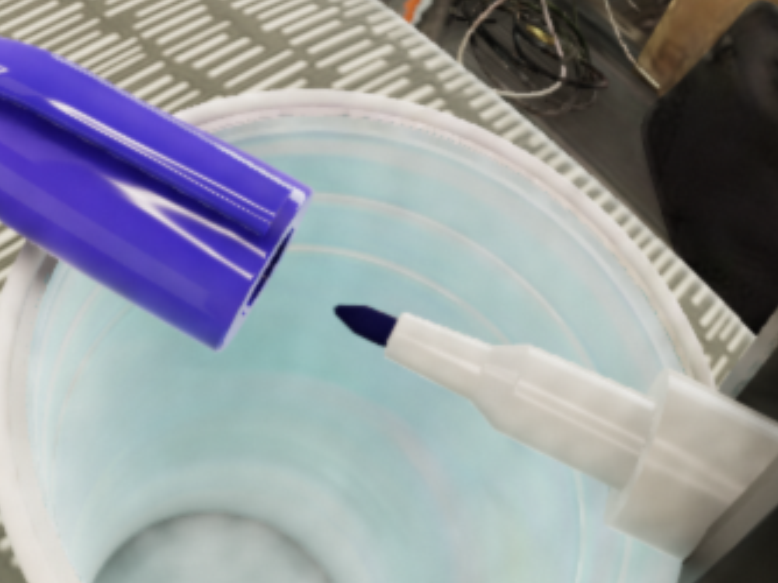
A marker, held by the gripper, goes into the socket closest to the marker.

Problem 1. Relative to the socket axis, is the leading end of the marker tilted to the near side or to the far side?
far side

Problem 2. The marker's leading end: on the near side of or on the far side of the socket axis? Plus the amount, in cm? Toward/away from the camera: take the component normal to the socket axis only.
Hard to tell from this view: somewhere between 0.10 cm to the far side and 1.50 cm to the far side. I'd look again from closer, or from another side.

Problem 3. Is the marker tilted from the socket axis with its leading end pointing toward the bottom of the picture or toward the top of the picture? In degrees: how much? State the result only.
6.4° down

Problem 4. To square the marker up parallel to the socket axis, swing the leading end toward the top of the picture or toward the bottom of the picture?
up

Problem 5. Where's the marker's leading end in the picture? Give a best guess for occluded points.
(333, 307)

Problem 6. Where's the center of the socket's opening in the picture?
(267, 269)

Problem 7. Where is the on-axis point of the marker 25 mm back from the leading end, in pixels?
(532, 395)

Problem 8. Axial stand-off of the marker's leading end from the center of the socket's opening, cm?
0.83 cm

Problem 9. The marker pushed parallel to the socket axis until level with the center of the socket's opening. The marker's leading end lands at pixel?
(270, 272)

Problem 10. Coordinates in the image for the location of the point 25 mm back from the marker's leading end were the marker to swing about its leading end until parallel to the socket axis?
(517, 415)
